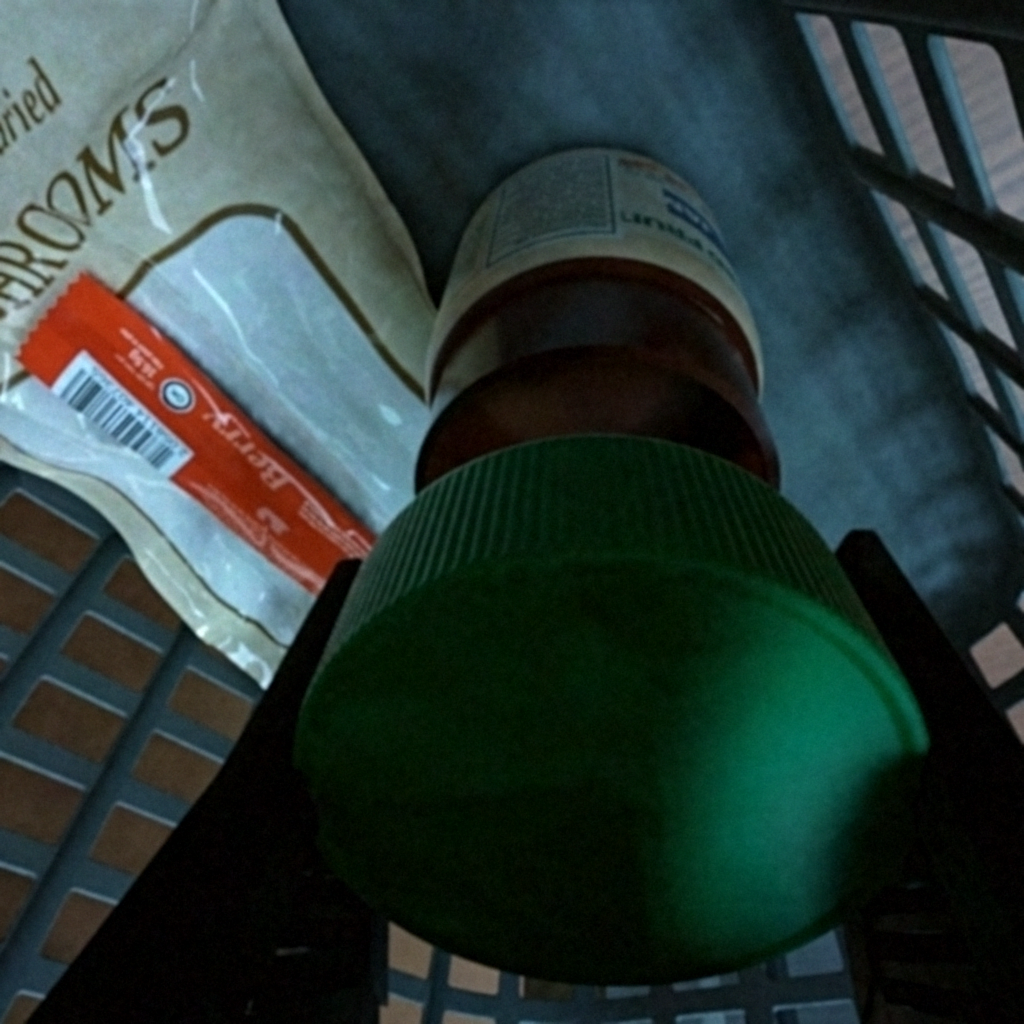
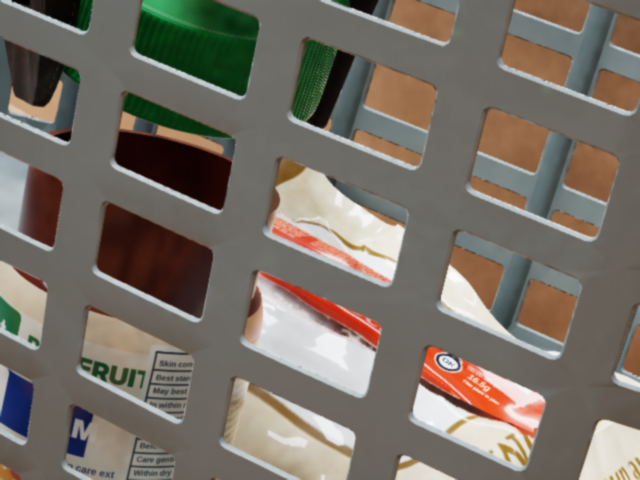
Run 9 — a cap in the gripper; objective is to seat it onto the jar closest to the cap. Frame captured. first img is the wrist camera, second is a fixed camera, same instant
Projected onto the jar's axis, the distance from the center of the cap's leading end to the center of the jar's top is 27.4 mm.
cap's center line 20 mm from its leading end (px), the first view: [597, 782]
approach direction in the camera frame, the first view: [0.06, -0.68, 0.73]
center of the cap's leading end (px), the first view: [591, 663]

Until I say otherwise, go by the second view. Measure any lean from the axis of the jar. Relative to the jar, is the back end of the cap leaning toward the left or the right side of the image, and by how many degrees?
Toward the right side, 5 degrees

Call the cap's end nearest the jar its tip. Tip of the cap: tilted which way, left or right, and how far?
5° to the left

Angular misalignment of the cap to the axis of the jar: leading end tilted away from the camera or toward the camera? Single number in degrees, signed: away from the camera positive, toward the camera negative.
13

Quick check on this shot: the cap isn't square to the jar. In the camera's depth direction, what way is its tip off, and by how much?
Away from the camera, 13°
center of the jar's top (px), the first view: [591, 506]
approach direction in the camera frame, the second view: [-0.24, 0.91, 0.33]
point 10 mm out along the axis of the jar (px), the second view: [166, 130]

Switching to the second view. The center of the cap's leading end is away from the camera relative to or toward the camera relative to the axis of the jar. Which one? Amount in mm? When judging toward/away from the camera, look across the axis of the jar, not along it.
away, 4 mm

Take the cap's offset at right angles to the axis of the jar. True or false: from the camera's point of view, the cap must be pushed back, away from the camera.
False
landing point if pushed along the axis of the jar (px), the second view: [154, 164]
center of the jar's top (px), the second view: [157, 171]
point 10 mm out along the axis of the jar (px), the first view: [593, 550]
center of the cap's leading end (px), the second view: [179, 53]
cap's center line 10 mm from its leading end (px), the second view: [191, 16]
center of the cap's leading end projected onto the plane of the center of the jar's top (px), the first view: [588, 524]
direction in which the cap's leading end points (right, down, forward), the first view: [0.07, -0.47, 0.88]
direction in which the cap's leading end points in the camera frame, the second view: [-0.31, 0.79, 0.53]
